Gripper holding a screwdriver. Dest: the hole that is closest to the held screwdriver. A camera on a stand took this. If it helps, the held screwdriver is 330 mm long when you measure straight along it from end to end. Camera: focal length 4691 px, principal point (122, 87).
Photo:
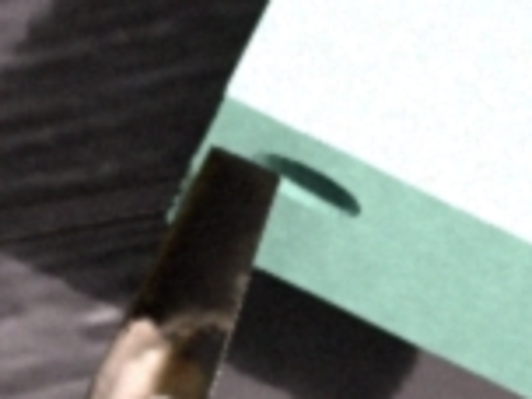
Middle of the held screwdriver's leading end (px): (246, 161)
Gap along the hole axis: 3.0 mm
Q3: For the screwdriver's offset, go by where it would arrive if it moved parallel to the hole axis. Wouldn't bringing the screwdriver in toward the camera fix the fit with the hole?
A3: No
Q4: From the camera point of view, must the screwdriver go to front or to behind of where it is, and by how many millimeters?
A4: To behind, 3.1 mm
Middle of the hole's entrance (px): (305, 185)
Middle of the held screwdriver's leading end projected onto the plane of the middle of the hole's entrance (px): (258, 135)
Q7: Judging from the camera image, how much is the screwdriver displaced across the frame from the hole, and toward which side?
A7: 5.1 mm toward the left
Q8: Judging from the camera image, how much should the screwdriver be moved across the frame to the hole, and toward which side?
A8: 5.1 mm toward the right
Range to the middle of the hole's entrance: 37.4 cm
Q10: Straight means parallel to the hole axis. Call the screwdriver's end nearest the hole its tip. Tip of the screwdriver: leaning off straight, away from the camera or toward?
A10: Toward
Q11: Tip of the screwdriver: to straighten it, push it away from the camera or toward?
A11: Away
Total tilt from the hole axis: 7 degrees
